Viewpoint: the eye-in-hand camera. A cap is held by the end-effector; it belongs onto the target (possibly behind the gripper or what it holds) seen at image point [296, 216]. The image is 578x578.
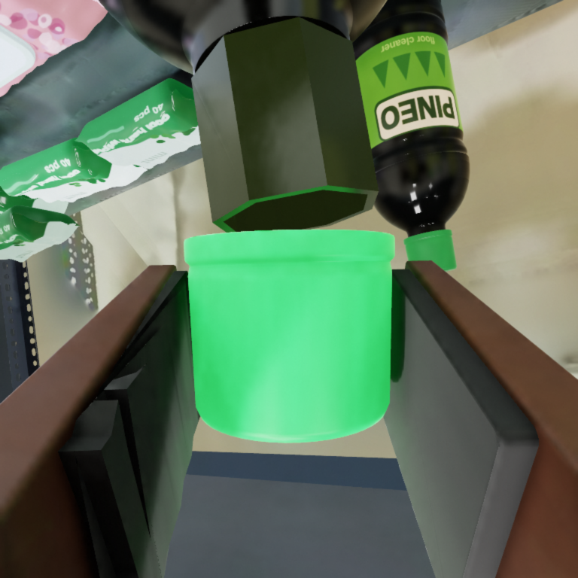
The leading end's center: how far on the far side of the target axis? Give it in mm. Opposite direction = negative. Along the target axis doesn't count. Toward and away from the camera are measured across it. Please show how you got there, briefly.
Leading end at [289, 239], target at [296, 216]
Gap along the axis ≈ 3.2 mm
Pushed straight on, it lands at [285, 217]
Its miss has a component of 0.3 px toward the camera
Scale that way ≈ 1.61 px/mm
Offset = 0.3 / 1.61 = 0.2 mm
=> -0.2

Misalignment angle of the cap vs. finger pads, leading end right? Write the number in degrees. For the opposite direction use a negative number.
0

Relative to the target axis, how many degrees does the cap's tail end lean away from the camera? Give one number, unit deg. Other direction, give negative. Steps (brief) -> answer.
If it were straight, the cap would be seen about 79° from end-on
It's seen about 86° from end-on
Its tail end leans 86 - 79 = 7° away from the camera, so its leading end points toward the camera
=> +7

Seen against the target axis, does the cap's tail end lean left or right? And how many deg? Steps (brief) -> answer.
Leading end at [289, 239]
20 mm back along its center line: [291, 372]
If it were straight, that would be at [311, 374]
The difference has a component of 19.4 px left
At about 6.75 px/mm, that's 19.4 / 6.75 = 2.9 mm
Its tail end leans asin(2.9 / 20) = 8° that way, so its leading end points right
=> Left, 8 degrees
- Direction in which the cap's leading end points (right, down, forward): [-0.02, -1.00, -0.05]
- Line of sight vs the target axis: 76 degrees
